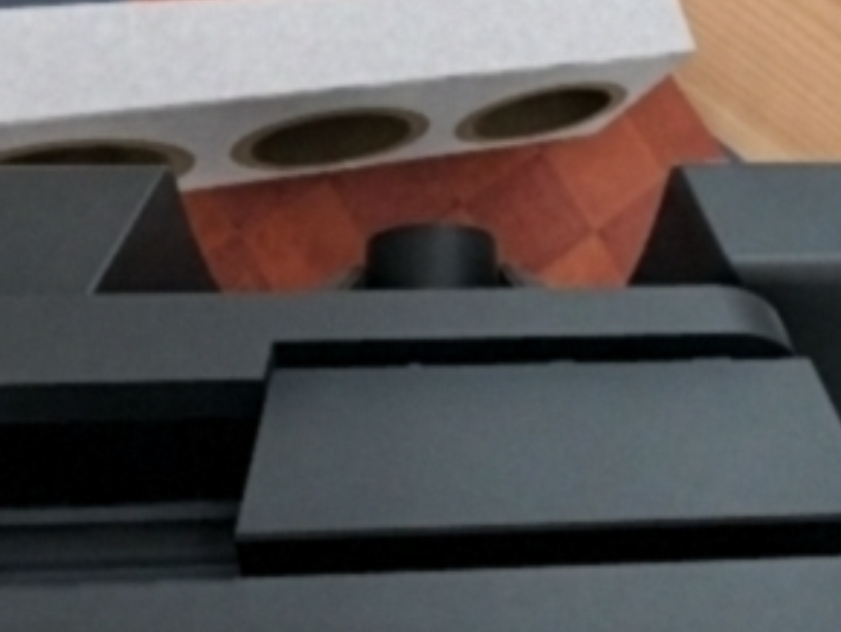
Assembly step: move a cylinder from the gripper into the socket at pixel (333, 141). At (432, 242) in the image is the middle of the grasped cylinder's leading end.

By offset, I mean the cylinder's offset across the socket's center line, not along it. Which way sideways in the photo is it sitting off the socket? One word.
right
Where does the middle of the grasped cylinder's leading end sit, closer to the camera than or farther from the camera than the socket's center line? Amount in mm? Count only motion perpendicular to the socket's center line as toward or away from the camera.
Hard to tell from this view: somewhere between 2.0 mm farther and 12.0 mm farther. A closer look or another angle would help.
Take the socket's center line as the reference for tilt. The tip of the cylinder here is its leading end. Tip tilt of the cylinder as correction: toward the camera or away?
As correction, the tip should be tilted 8° toward the camera.
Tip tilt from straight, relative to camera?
8° away from the camera.
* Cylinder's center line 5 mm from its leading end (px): (432, 267)
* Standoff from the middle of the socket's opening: 23.2 mm
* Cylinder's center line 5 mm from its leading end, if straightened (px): (436, 267)
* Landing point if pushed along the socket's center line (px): (416, 137)
